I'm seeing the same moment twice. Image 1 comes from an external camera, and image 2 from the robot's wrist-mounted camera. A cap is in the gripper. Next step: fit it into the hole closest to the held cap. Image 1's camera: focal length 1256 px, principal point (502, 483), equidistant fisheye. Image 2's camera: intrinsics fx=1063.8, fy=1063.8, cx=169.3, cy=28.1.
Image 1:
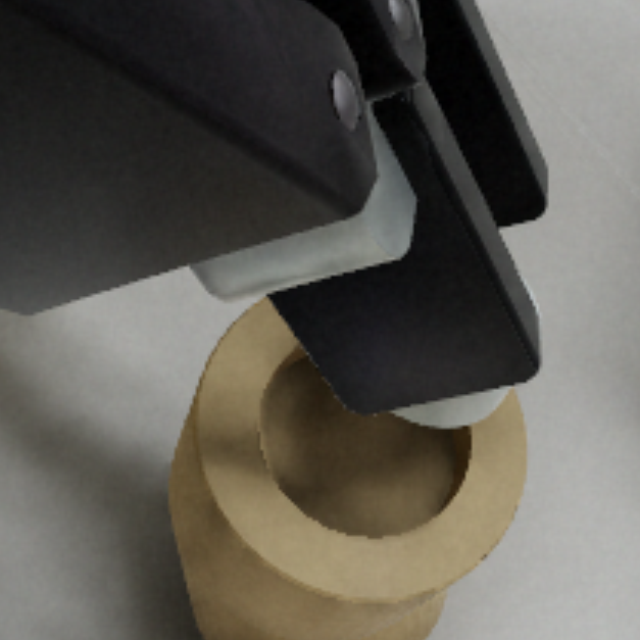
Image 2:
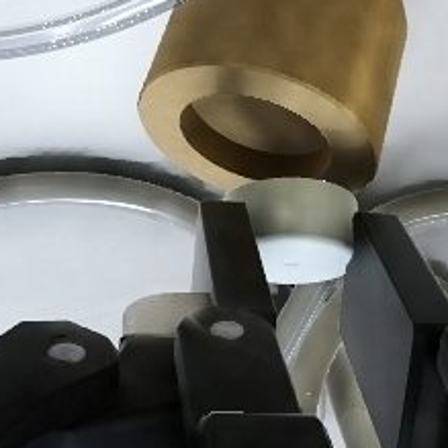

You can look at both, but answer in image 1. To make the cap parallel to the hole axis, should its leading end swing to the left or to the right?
Right
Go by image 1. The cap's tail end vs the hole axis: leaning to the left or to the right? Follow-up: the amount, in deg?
6° right
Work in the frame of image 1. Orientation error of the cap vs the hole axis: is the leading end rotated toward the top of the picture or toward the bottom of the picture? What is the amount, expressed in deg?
15° down
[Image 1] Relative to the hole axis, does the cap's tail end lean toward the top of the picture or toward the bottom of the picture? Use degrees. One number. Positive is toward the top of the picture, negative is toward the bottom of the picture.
15
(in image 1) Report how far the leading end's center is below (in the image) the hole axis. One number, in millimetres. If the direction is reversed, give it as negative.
-8
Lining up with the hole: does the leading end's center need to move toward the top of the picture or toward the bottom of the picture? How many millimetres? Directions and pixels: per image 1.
8 mm down
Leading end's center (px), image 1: (422, 349)
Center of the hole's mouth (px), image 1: (367, 430)
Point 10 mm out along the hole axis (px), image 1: (389, 401)
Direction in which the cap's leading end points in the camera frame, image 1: [-0.43, 0.51, 0.75]
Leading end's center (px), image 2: (289, 204)
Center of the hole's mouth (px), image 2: (254, 140)
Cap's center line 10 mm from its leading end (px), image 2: (291, 263)
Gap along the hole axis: 8 mm
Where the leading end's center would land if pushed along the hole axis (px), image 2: (299, 165)
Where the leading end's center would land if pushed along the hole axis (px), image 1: (404, 373)
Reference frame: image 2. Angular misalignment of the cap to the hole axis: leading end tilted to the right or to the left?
Left
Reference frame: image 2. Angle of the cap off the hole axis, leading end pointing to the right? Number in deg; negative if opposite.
-16
